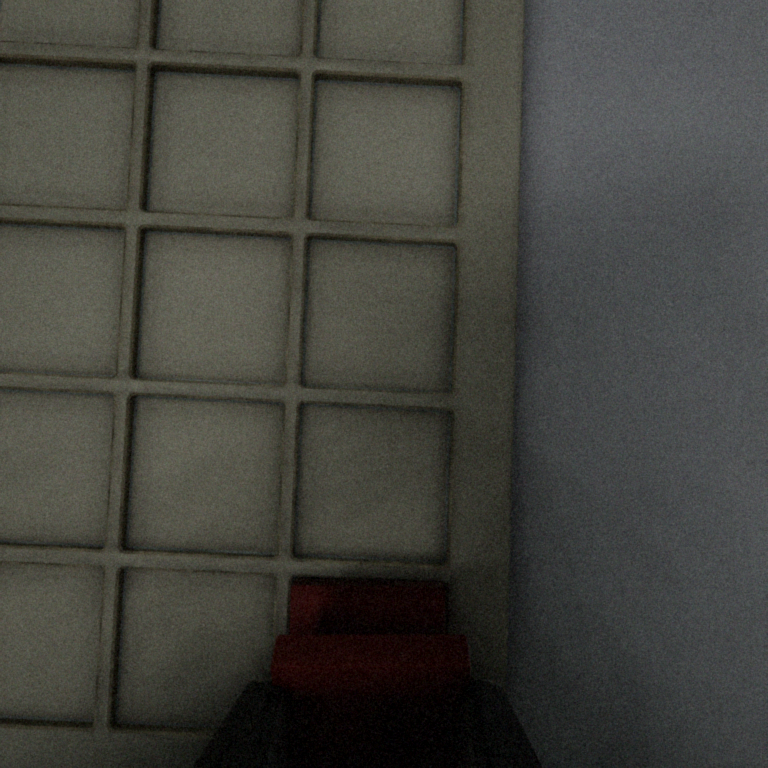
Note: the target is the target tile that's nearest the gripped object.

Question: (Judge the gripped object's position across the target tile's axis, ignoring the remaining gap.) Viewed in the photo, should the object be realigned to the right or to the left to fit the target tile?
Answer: Left

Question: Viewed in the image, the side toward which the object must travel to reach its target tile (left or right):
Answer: Left

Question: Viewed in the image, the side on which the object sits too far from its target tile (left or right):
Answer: Right

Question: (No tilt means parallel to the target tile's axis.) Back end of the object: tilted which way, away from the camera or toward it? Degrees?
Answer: Away from the camera, 32°

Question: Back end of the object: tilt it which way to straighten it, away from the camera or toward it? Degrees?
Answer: Toward the camera, 32°

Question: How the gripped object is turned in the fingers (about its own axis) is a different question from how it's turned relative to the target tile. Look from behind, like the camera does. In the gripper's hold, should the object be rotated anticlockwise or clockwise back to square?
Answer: It should be rotated clockwise by 2 degrees.

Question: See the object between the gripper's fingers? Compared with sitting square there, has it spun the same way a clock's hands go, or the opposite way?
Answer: It has spun the opposite way to a clock's hands, by 2°.

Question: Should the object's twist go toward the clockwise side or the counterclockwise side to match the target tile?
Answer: clockwise

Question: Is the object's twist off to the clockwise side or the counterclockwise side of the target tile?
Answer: counterclockwise

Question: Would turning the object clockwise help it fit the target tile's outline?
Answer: Yes.
